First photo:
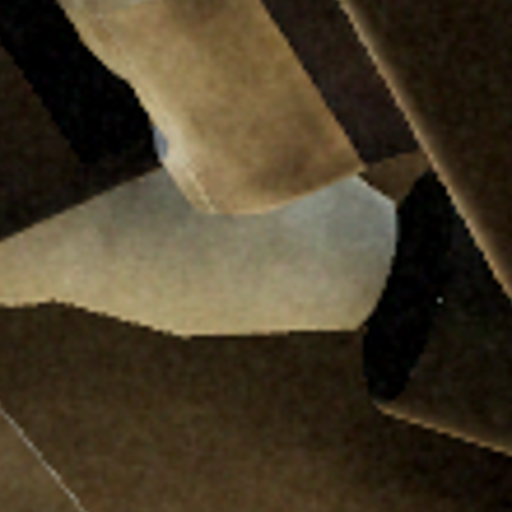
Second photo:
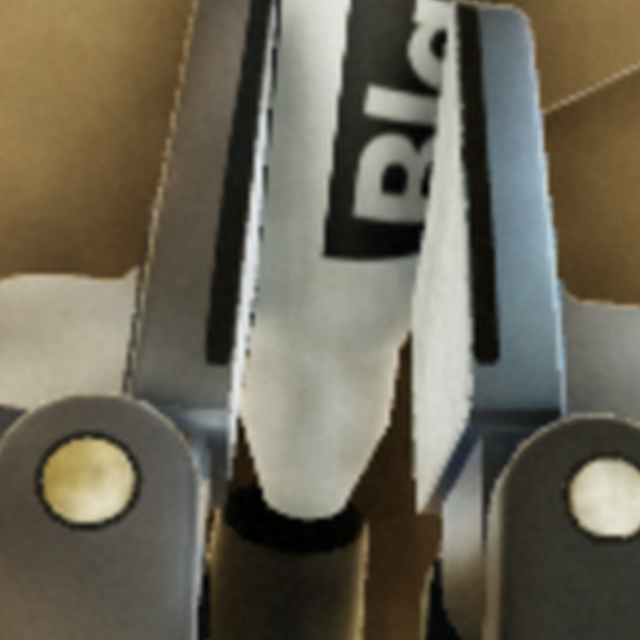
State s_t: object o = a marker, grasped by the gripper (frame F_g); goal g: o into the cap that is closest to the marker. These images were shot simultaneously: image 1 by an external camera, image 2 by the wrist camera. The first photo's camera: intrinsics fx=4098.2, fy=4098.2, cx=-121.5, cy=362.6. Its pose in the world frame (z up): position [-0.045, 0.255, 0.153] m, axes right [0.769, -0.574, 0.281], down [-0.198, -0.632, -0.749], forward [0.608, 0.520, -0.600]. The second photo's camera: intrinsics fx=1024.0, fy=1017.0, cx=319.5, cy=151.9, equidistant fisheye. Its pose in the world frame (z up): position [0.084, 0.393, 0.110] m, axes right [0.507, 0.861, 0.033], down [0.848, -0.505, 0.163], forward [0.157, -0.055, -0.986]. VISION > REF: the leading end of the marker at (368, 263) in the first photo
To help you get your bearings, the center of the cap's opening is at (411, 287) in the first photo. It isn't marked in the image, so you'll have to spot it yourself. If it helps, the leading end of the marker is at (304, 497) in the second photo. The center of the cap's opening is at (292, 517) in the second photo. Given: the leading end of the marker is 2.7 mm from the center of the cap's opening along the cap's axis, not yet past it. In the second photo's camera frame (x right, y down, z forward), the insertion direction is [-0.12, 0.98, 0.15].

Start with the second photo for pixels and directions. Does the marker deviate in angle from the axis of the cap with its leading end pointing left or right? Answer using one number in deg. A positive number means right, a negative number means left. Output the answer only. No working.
+1
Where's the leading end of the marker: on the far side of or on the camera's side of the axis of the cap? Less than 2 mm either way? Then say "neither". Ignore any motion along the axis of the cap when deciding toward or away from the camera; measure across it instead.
neither
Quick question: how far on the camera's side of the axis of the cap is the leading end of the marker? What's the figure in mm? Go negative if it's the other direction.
+0.3
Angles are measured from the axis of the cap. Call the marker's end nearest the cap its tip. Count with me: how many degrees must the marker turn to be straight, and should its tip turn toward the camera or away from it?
4 degrees, toward the camera.
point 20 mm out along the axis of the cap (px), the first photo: (91, 211)
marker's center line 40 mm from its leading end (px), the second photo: (348, 104)
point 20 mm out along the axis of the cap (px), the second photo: (316, 336)
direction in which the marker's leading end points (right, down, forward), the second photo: [-0.10, 0.97, 0.22]
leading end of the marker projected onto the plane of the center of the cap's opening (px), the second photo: (301, 520)
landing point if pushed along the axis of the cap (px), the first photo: (411, 274)
